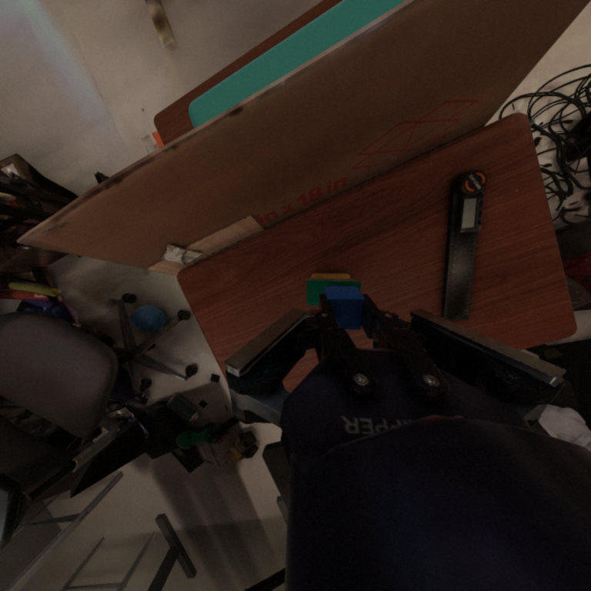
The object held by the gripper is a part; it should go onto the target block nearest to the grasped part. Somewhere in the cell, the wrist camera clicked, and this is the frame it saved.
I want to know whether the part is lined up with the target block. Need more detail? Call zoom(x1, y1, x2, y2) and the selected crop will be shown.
zoom(280, 240, 400, 360)
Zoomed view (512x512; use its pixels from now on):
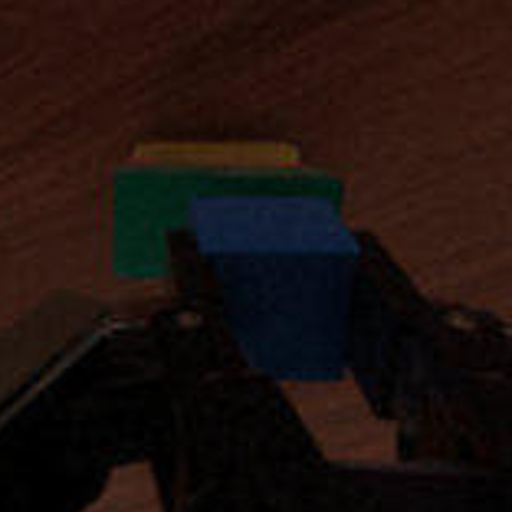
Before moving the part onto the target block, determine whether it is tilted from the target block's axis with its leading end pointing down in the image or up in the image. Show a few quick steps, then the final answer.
Leading end at (251, 256)
20 mm back along its center line: (268, 298)
If it were straight, that would be at (262, 276)
The difference has a component of 22.8 px down in the image
At about 4.83 px/mm, that's 22.8 / 4.83 = 4.7 mm
Its back end leans asin(4.7 / 20) = 14° that way, so its leading end points up in the image
Final answer: Up
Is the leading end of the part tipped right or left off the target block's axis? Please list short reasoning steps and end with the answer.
Leading end at (251, 256)
20 mm back along its center line: (268, 298)
If it were straight, that would be at (262, 276)
The difference has a component of 7.7 px right
At about 5.07 px/mm, that's 7.7 / 5.07 = 1.5 mm
Its back end leans asin(1.5 / 20) = 4° that way, so its leading end points left
Final answer: Left
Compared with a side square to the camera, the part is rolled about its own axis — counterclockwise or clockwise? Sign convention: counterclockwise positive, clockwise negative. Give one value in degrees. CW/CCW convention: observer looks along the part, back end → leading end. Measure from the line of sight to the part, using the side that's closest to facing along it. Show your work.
Across its leading end, its midline runs from (184, 255) to (319, 256)
Square to the camera, that would run from (188, 279) to (317, 232)
So it's rolled about 23° clockwise
Final answer: -23
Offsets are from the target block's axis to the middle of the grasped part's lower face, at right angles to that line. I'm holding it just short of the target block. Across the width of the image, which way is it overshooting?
To the right.
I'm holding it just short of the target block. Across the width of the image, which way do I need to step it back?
To the left.
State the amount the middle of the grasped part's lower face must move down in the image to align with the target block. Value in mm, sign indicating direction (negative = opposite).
-0.7
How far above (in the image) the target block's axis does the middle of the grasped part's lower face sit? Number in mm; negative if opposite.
-0.7
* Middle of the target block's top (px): (225, 229)
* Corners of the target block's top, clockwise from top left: (114, 172), (346, 177), (338, 287), (112, 278)
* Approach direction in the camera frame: [0.12, -0.17, 0.98]
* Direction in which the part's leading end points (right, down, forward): [0.05, -0.40, 0.91]
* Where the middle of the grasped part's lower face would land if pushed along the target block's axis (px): (239, 232)
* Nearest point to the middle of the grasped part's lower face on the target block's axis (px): (235, 252)
